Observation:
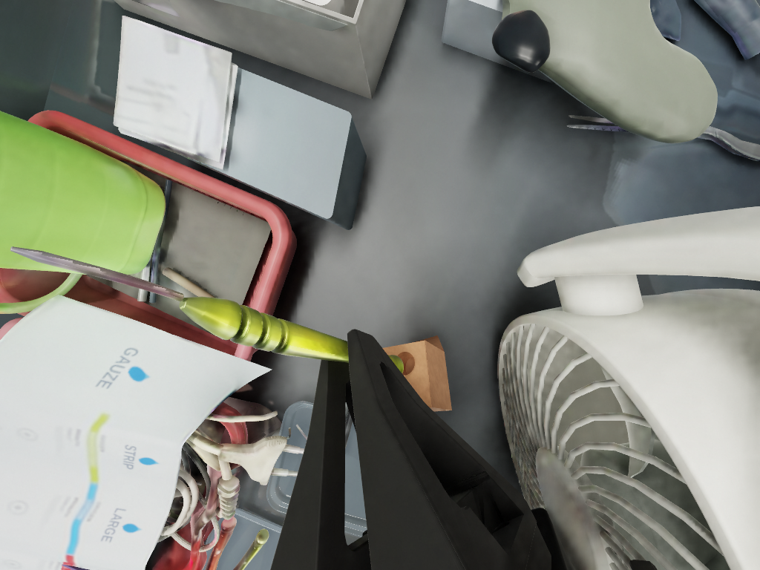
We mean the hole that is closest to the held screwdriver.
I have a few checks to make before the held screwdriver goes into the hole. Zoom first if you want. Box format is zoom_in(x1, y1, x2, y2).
zoom_in(360, 320, 460, 420)
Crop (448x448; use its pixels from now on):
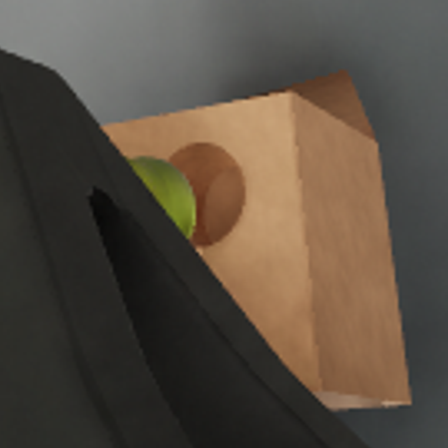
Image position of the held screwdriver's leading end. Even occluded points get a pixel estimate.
[157, 215]
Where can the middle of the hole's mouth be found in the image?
[198, 194]
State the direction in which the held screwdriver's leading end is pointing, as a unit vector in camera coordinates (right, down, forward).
[0.51, 0.35, 0.78]
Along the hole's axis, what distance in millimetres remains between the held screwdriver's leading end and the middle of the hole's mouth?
11.5 mm
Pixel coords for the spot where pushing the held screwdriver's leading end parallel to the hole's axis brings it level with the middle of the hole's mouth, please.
[204, 231]
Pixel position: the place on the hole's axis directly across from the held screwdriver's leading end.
[151, 176]
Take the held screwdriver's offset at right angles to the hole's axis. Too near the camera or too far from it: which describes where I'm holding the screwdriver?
Too near the camera.
